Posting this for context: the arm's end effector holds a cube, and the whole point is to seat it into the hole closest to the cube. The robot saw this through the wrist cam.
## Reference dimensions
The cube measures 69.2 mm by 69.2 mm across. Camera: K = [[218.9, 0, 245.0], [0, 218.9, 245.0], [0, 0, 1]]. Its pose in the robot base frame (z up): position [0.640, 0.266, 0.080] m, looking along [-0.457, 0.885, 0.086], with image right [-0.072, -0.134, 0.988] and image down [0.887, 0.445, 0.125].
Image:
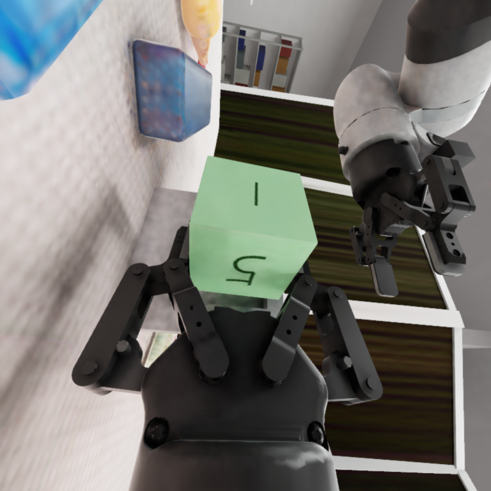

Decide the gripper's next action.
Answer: Swing the cube's tail end 14° toward the camera, pivoting on its leading end. Move the cube 5 mm left and 3 mm toward the camera. Then slide it straight in.
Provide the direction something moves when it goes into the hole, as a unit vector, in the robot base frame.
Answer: [0.00, 1.00, 0.00]
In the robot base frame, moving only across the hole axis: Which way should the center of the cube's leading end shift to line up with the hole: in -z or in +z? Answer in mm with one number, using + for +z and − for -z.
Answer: -6
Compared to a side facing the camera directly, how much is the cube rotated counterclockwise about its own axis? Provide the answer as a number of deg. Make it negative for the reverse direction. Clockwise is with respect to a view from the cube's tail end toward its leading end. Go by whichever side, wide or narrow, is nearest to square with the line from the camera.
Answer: 10
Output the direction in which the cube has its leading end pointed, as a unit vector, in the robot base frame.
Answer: [0.23, 0.97, -0.05]
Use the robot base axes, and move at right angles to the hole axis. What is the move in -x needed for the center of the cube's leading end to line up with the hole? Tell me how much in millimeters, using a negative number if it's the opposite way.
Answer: -3
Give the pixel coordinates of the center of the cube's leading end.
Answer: (237, 258)
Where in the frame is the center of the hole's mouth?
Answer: (229, 265)
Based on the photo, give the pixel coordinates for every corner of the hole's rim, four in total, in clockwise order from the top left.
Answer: (195, 227), (268, 235), (267, 309), (181, 301)
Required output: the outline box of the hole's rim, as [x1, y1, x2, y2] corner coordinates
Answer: [181, 227, 268, 309]
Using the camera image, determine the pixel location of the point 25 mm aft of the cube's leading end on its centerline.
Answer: (242, 239)
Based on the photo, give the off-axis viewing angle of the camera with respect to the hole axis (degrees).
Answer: 22°
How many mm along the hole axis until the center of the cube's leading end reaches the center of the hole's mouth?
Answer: 11 mm
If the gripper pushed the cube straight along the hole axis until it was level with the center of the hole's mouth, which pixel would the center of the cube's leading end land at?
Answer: (235, 263)
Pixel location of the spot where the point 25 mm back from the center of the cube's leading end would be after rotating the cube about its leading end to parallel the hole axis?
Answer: (240, 245)
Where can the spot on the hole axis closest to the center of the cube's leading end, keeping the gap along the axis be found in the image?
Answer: (230, 260)
